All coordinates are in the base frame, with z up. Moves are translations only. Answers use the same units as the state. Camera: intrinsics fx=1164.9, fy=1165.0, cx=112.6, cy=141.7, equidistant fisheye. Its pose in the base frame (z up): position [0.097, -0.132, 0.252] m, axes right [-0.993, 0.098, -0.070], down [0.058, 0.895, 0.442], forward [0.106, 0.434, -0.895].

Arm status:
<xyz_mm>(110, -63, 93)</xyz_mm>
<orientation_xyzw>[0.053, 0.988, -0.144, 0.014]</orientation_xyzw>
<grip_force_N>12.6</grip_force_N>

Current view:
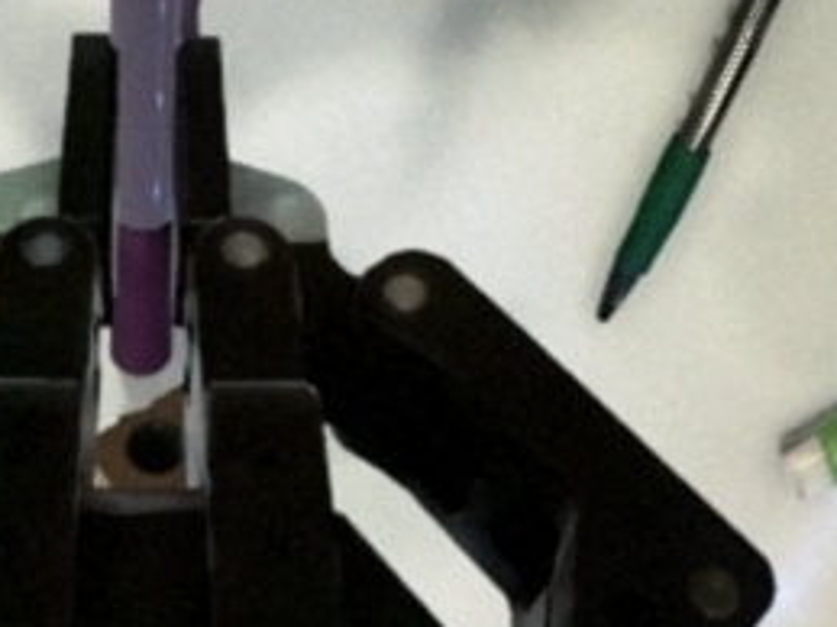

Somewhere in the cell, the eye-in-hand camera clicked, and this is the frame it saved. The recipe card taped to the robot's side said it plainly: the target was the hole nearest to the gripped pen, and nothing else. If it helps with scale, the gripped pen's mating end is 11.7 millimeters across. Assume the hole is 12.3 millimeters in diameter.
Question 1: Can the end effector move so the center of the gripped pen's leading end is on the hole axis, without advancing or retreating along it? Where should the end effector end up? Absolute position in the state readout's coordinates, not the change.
(109, -64, 91)
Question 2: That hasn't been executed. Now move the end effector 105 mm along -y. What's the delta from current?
(0, -105, 0)
